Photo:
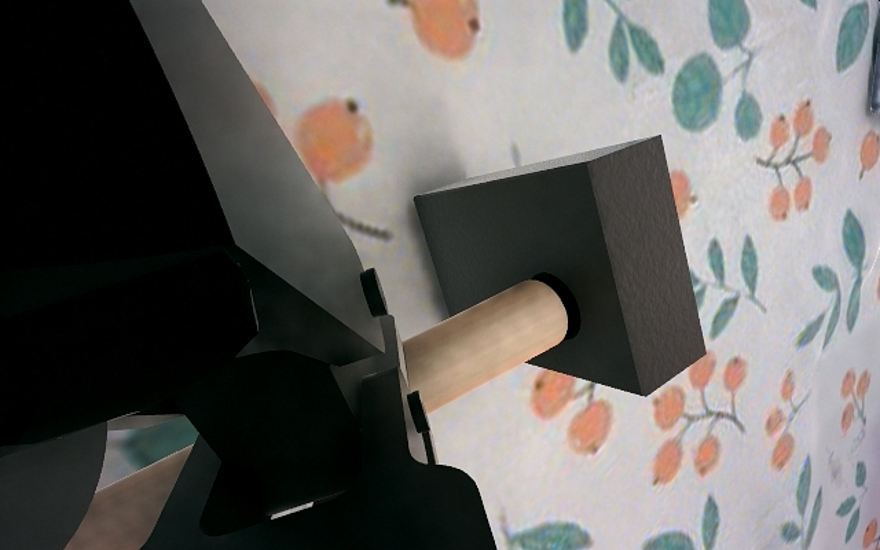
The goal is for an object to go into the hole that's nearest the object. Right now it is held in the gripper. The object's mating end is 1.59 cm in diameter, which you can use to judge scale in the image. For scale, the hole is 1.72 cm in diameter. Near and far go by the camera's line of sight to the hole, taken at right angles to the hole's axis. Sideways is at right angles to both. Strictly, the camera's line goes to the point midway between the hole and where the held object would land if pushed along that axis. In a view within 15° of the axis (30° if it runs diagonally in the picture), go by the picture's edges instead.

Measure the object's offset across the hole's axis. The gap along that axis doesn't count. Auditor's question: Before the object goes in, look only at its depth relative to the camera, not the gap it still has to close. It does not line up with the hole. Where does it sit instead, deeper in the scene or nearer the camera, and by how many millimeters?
Nearer the camera, 3 mm

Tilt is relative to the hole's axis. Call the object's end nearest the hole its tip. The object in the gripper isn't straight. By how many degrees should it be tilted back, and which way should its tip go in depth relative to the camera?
4°, tip away from the camera

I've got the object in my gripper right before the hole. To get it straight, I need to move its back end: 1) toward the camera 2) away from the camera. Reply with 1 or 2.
1

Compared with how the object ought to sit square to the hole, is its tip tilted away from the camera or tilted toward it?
Toward it
